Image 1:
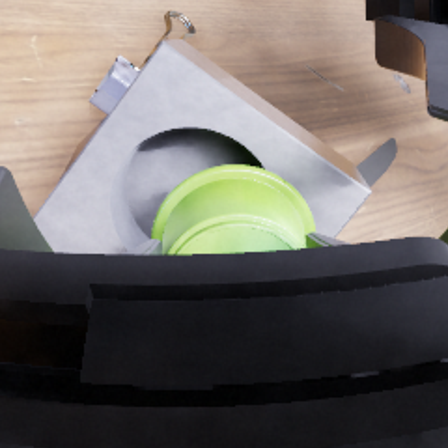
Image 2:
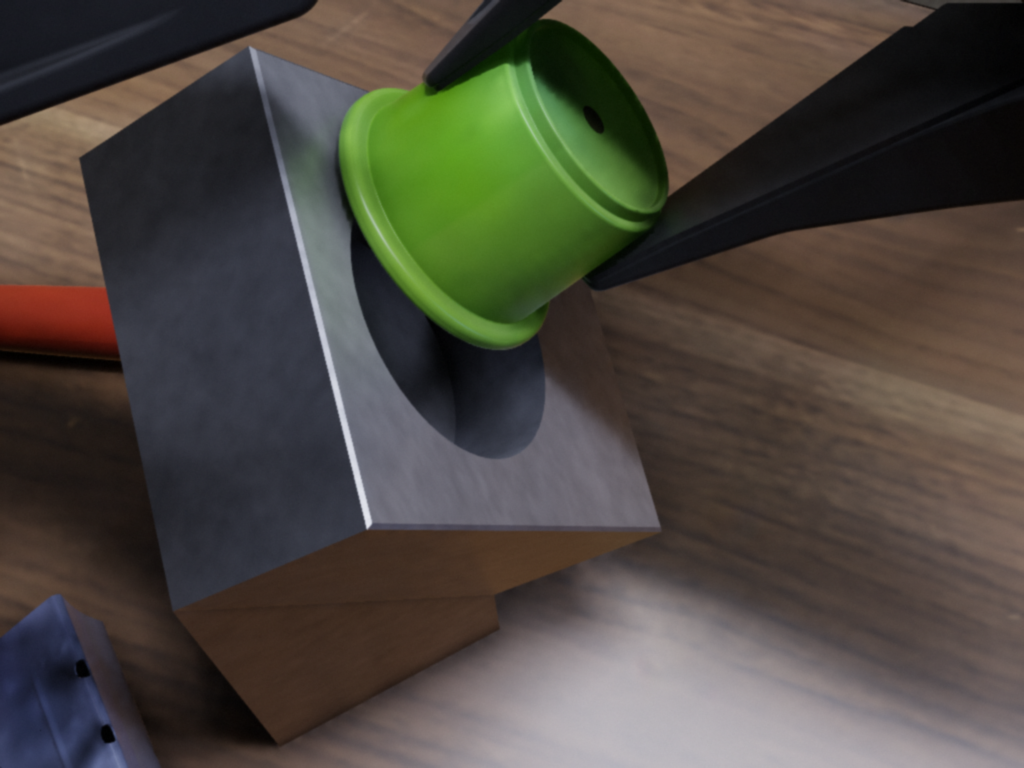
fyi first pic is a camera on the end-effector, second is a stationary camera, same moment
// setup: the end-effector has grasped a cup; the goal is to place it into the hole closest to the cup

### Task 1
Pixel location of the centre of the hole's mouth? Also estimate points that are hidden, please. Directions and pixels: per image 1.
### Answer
(191, 208)
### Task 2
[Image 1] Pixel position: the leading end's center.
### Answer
(233, 241)
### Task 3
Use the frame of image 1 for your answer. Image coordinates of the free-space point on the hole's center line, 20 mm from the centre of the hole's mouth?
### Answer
(182, 228)
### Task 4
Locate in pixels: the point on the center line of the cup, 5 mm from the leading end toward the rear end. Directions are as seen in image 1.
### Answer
(234, 247)
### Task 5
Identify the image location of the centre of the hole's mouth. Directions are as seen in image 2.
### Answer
(454, 315)
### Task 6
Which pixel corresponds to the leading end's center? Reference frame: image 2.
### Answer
(443, 221)
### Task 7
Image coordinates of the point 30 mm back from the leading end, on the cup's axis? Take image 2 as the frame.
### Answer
(575, 132)
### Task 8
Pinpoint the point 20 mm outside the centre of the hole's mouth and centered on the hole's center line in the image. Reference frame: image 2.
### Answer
(547, 268)
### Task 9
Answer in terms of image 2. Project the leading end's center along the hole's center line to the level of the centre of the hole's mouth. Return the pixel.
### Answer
(430, 228)
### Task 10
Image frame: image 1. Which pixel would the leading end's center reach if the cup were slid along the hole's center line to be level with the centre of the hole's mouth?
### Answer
(234, 238)
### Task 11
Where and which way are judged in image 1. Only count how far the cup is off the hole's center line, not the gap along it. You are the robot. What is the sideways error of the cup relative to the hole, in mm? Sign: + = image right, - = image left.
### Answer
+15.5 mm
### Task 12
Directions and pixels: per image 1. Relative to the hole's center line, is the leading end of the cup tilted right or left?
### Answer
Left
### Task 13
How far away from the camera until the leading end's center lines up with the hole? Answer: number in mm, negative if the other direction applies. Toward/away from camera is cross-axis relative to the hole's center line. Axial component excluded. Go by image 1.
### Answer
-5.8
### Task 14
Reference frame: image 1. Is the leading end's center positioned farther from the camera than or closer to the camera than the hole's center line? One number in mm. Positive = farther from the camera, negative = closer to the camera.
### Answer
+5.8
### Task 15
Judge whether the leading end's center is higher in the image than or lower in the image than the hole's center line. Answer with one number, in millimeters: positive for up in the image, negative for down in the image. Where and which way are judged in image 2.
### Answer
+15.2
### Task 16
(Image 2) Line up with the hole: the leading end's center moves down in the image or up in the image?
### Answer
Down
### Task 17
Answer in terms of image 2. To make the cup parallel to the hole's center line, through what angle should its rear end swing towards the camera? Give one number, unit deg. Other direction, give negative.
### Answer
-1
